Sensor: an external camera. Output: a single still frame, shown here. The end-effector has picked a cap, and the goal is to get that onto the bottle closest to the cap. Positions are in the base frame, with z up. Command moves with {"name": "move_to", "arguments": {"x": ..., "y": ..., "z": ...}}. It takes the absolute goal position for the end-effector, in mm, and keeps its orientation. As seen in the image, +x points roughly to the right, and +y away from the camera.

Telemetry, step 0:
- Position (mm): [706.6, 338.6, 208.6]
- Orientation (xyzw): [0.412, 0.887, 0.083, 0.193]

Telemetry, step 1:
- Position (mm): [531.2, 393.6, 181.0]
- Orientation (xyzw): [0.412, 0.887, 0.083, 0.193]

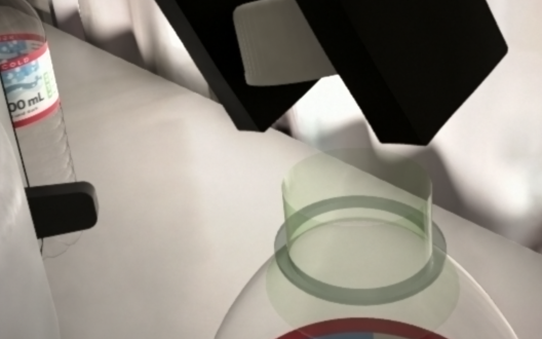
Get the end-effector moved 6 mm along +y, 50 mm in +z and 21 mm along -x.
{"name": "move_to", "arguments": {"x": 510.2, "y": 399.6, "z": 231.0}}

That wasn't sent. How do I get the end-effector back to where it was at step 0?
{"name": "move_to", "arguments": {"x": 706.6, "y": 338.6, "z": 208.6}}
